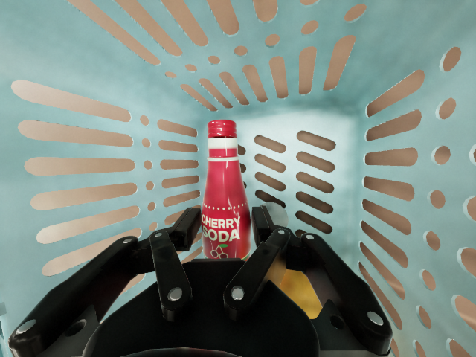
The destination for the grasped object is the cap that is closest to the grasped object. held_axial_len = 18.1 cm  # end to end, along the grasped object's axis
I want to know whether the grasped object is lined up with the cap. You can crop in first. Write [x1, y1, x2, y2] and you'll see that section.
[150, 90, 300, 240]
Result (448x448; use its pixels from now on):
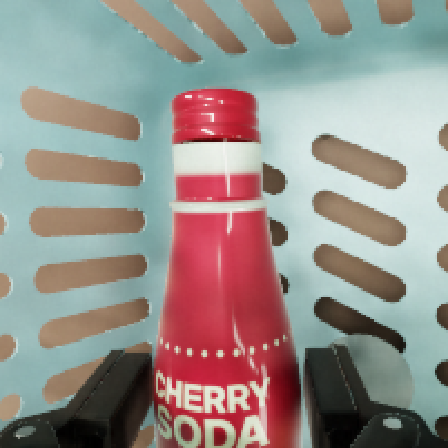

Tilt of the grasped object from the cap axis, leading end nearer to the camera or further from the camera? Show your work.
If it were straight, the grasped object would be seen about 80° from end-on
It's seen about 86° from end-on
Its rear end leans 86 - 80 = 6° further from the camera, so its leading end points nearer to the camera
So: Nearer

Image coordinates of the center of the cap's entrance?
(217, 146)

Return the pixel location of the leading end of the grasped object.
(217, 145)

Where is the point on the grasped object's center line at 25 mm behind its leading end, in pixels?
(220, 221)

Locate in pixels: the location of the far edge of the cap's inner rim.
(217, 152)

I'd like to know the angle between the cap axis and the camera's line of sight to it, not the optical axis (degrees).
80

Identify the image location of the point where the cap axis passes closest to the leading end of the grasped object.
(217, 154)

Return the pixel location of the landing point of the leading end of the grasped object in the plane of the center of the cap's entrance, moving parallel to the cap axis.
(216, 135)
